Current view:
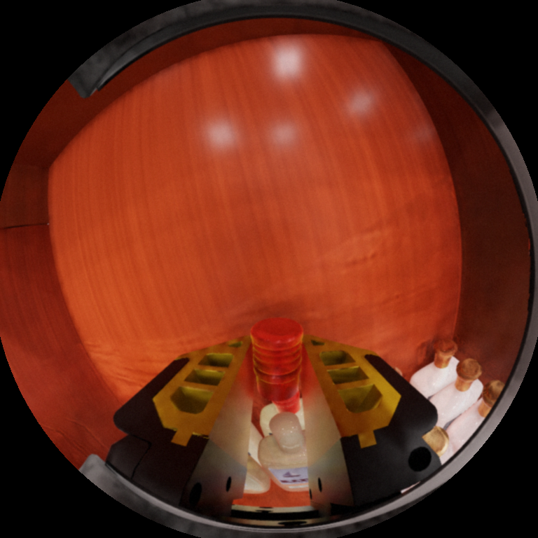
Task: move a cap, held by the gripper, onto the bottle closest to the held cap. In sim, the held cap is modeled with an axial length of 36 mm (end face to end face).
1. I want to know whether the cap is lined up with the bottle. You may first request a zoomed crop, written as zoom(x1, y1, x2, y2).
zoom(200, 300, 380, 480)
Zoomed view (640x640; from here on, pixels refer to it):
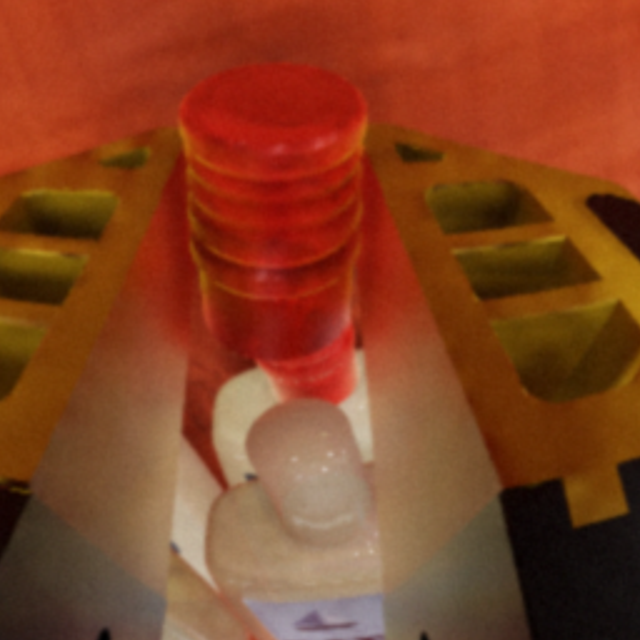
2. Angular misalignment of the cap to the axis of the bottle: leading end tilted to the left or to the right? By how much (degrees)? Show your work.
Leading end at (277, 312)
30 mm back along its center line: (273, 144)
If it were straight, that would be at (223, 151)
The difference has a component of 49.3 px to the right
At about 8.15 px/mm, that's 49.3 / 8.15 = 6.0 mm
Its back end leans asin(6.0 / 30) = 12° that way, so its leading end points to the left
Answer: left, 12 degrees
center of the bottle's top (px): (298, 437)
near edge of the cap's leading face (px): (296, 362)
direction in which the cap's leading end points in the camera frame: [0.04, 0.98, 0.18]
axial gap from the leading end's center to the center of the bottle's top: 31.9 mm
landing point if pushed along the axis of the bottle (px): (317, 423)
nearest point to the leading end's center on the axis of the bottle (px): (253, 327)
